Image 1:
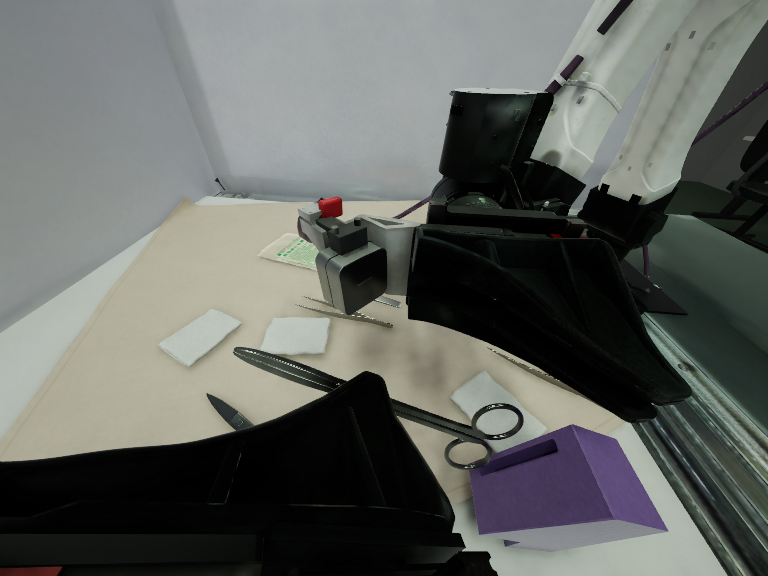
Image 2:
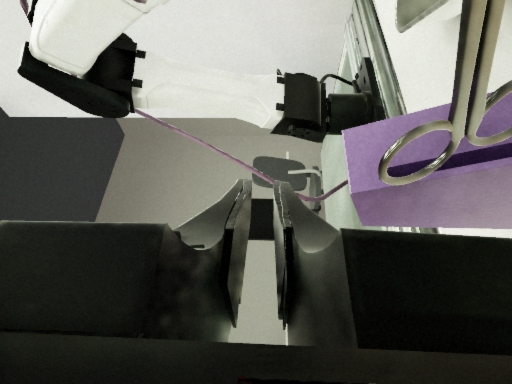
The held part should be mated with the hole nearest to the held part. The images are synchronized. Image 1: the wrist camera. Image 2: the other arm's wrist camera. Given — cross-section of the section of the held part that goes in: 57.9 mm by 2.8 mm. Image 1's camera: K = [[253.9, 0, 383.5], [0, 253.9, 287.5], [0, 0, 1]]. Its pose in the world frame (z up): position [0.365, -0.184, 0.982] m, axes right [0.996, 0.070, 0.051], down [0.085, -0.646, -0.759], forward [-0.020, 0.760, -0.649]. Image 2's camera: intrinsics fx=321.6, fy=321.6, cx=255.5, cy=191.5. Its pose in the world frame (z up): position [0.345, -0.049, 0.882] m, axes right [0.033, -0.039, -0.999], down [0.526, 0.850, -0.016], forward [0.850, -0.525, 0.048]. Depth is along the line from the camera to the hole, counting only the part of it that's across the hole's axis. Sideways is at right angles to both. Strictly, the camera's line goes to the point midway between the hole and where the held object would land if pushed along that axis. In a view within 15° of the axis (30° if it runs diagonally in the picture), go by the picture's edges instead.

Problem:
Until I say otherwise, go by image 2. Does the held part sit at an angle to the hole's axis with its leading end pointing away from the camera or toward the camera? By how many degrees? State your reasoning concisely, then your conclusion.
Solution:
Leading end at (459, 158)
50 mm back along its center line: (476, 48)
If it were straight, that would be at (473, 41)
The difference has a component of 7.5 px toward the camera
At about 2.88 px/mm, that's 7.5 / 2.88 = 2.6 mm
Its tail end leans asin(2.6 / 50) = 3° that way, so its leading end points away from the camera
Final answer: 3° away
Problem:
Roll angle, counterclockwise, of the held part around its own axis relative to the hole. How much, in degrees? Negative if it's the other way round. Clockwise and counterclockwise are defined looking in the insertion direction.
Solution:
+18
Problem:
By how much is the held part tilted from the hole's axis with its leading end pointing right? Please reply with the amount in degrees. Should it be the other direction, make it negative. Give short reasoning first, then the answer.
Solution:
Leading end at (459, 158)
50 mm back along its center line: (476, 48)
If it were straight, that would be at (473, 41)
The difference has a component of 3.9 px right
At about 4.97 px/mm, that's 3.9 / 4.97 = 0.8 mm
Its tail end leans asin(0.8 / 50) = 1° that way, so its leading end points left
Final answer: -1
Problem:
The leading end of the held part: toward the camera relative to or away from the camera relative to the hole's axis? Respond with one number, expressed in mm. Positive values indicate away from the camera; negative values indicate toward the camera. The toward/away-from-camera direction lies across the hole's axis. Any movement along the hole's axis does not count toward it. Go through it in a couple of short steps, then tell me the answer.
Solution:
Image 2: leading end at (459, 158), hole at (460, 159)
Image 1: leading end at (502, 445), hole at (513, 459)
Let g be the gap along the axis, d the offset away from image 2's camera, and s the offset to the right in image 2
s ≈ -0.5 mm
In image 2 it looks 0.5 mm out along the axis: 0.57 g + 0.82 d = 0.5
In image 1 it looks 6.0 mm out along the axis: 0.7 g - 0.05 d + 0.72 s = 6.0
Solving: g = 8.7 mm, d = -5.4 mm
Final answer: -5.4
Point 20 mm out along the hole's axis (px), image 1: (486, 452)
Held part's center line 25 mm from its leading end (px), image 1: (467, 433)
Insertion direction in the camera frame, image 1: [0.90, 0.37, 0.23]
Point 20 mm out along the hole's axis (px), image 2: (465, 126)
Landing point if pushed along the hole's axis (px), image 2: (457, 171)
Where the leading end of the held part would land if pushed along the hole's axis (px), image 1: (513, 449)
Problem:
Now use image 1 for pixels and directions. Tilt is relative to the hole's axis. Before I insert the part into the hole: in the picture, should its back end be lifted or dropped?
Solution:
Dropped
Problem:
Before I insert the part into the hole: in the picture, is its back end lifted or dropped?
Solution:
Lifted
